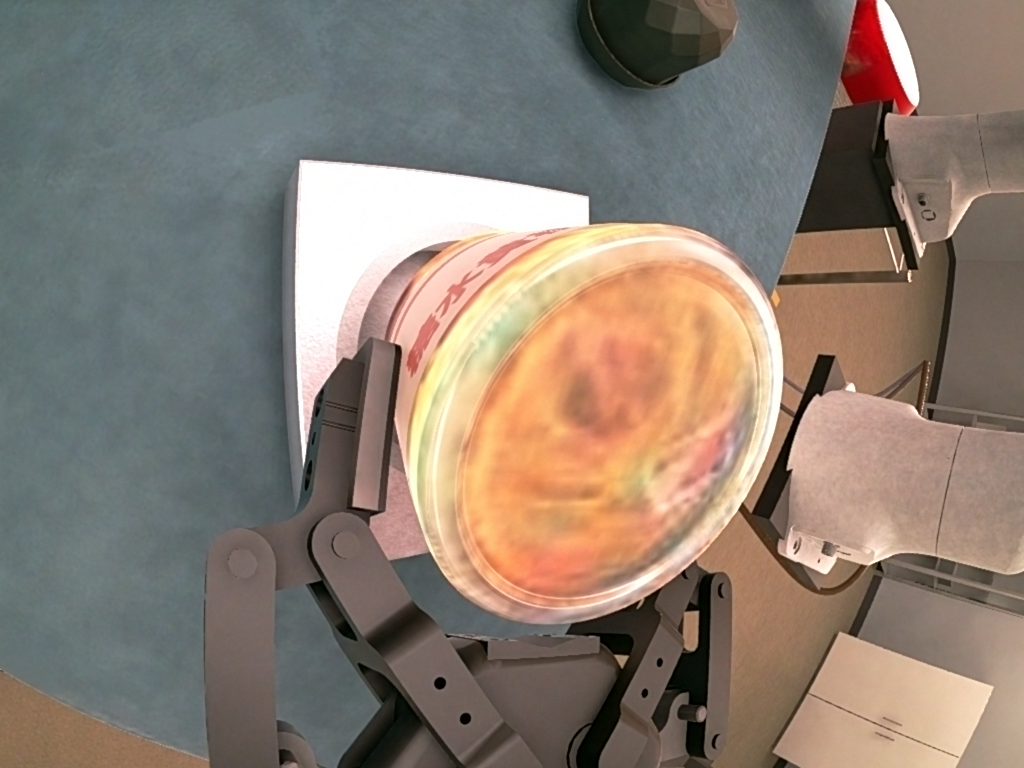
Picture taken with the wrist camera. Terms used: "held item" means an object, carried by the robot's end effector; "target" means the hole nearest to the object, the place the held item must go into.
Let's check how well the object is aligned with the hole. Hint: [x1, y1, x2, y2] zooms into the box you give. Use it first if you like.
[210, 40, 790, 620]
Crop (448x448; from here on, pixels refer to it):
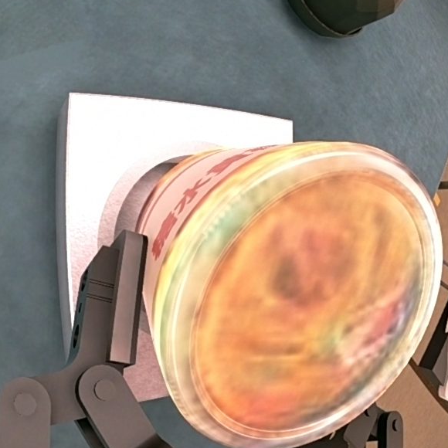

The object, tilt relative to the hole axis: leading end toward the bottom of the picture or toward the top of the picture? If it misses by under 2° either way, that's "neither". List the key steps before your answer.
Leading end at [226, 242]
50 mm back along its center line: [295, 293]
If it were straight, that would be at [316, 251]
The difference has a component of 43.6 px toward the bottom of the picture
At about 3.5 px/mm, that's 43.6 / 3.5 = 12.5 mm
Its rear end leans asin(12.5 / 50) = 14° that way, so its leading end points toward the top of the picture
Answer: Up

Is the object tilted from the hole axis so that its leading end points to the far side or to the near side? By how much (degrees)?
5° to the far side

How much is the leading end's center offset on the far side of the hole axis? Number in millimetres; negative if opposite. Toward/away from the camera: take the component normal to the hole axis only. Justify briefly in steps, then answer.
Leading end at [226, 242], hole at [199, 242]
Gap along the axis ≈ 36.8 mm
Pushed straight in, it lands at [186, 238]
Its miss has a component of 13.9 px to the near side
Scale that way ≈ 1.89 px/mm
Offset = 13.9 / 1.89 = 7.4 mm
Answer: -7.4
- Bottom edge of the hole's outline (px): [191, 329]
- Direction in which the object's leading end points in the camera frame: [-0.41, -0.34, 0.85]
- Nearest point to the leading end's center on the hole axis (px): [241, 247]
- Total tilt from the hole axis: 15°
